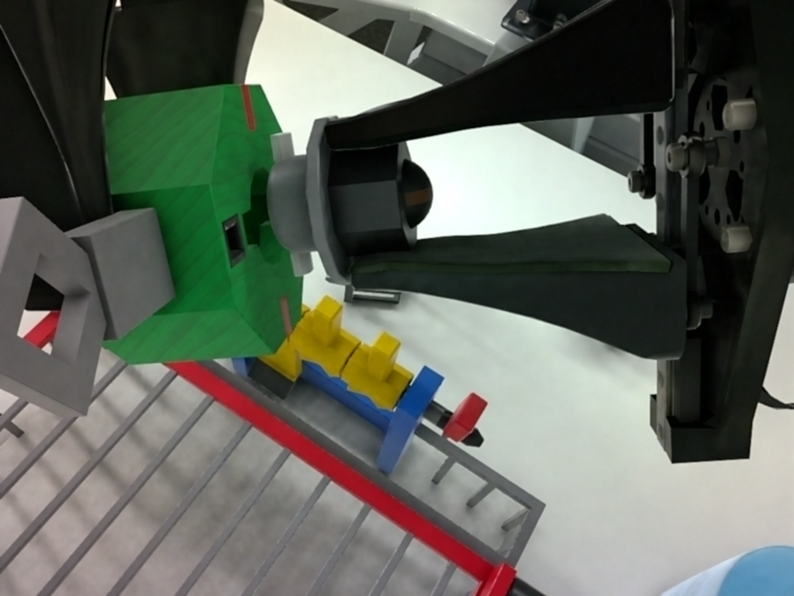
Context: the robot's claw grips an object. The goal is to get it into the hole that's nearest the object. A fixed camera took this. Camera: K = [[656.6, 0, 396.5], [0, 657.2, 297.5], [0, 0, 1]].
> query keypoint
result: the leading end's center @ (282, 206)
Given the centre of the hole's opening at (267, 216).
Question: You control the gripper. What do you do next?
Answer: Tilt the object's tail end 4° farther from the camera, pivoting on its leading end. Shift the object 2.3 mm down in the image and 4.7 mm farther from the camera. Then push it straight in.
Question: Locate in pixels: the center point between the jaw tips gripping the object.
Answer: (346, 203)
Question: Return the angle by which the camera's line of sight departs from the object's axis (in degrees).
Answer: 70°
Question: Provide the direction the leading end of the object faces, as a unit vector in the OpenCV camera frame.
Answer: [-0.98, 0.06, 0.19]
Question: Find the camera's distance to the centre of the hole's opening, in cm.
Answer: 17.5 cm
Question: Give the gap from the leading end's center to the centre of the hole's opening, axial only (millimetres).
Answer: 5.8 mm
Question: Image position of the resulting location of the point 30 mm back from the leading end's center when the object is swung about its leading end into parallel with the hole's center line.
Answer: (401, 193)
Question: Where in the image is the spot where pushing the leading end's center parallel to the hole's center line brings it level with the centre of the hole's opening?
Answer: (260, 208)
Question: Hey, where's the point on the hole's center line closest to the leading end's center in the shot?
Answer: (289, 214)
